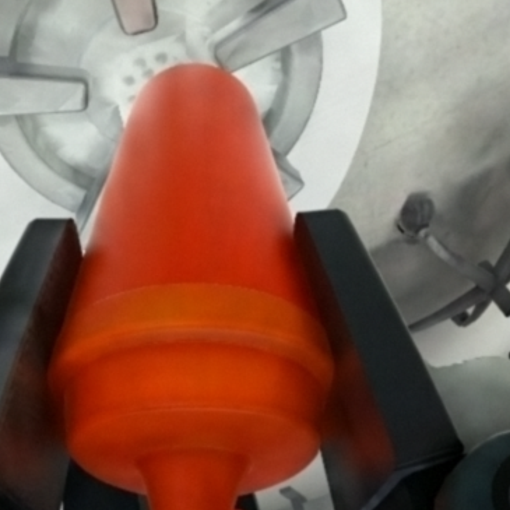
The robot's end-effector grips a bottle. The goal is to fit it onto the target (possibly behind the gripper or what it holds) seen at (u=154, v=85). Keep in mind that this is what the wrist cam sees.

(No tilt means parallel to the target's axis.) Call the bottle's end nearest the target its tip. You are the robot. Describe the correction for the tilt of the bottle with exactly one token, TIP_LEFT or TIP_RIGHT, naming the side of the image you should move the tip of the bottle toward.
TIP_LEFT

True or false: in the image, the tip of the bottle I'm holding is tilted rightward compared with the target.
True

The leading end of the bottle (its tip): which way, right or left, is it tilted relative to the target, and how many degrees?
Right, 9°

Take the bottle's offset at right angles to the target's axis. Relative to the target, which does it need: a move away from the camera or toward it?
away

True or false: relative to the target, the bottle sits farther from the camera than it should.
False

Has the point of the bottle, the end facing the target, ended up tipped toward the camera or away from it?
Away from it

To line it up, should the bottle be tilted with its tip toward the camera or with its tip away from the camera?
Tilt it 6° with its tip toward the camera.

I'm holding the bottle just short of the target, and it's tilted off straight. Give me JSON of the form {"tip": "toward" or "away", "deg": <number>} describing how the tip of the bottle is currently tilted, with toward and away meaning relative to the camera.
{"tip": "away", "deg": 6}

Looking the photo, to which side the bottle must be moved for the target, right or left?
Left

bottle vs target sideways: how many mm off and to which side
8.3 mm, right
